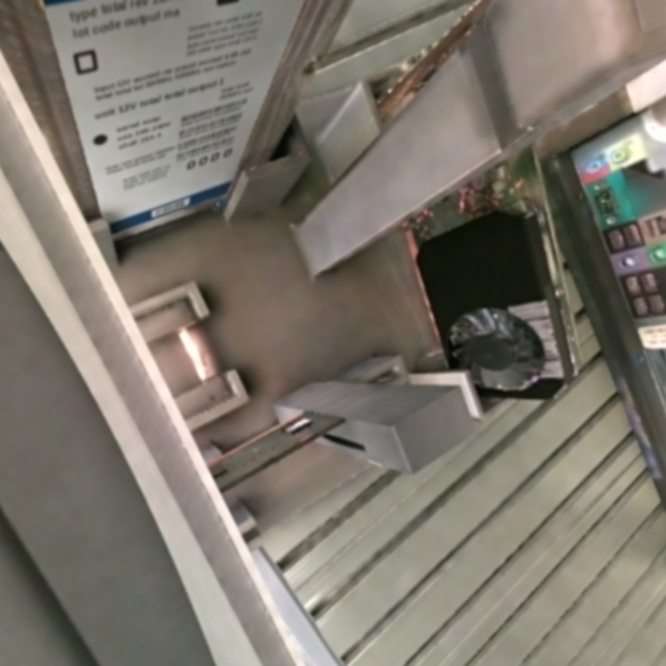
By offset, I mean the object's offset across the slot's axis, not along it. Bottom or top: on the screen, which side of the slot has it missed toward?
top
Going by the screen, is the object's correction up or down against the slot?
The correction is down on the screen.
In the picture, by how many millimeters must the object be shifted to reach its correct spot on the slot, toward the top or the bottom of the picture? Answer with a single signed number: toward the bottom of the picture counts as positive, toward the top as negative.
+12 mm
